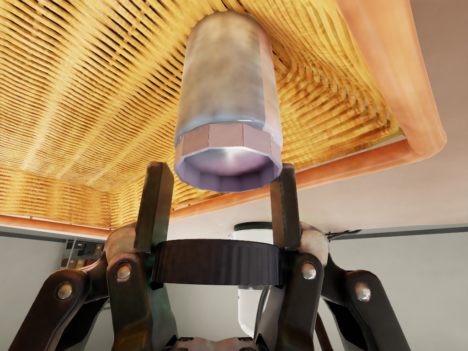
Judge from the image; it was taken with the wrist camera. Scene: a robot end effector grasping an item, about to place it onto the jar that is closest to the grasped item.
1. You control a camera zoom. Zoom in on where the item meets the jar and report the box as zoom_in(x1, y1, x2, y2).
zoom_in(90, 80, 330, 320)
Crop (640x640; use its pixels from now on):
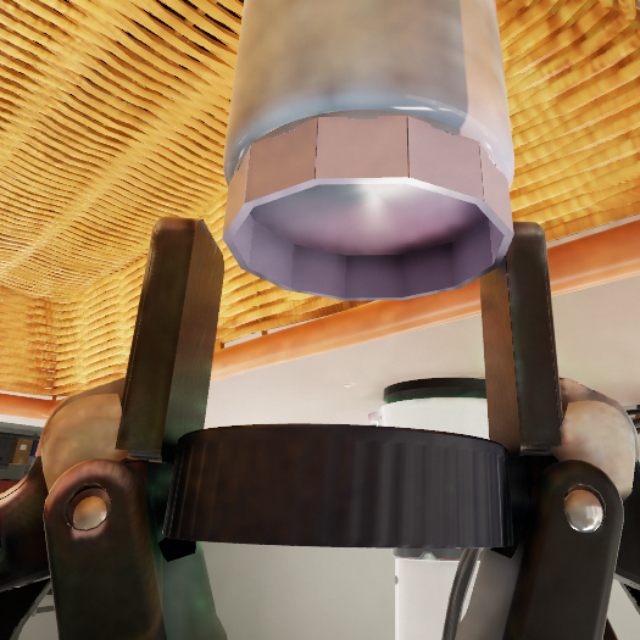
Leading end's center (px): (345, 446)
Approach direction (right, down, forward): [0.00, -0.91, 0.42]
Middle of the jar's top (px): (369, 253)
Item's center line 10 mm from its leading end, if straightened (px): (343, 514)
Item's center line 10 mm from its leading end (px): (342, 514)
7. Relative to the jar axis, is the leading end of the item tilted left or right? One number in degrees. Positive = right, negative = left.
1
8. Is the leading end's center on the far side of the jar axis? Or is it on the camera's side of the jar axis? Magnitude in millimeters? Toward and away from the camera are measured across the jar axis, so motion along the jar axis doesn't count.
Far side, 14 mm
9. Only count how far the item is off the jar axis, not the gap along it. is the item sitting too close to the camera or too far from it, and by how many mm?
too far from the camera, 14 mm
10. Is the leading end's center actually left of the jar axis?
Yes
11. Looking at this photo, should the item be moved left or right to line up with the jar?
It should be moved right.
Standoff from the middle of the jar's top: 28 mm
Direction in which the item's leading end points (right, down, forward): [0.02, -0.91, 0.42]
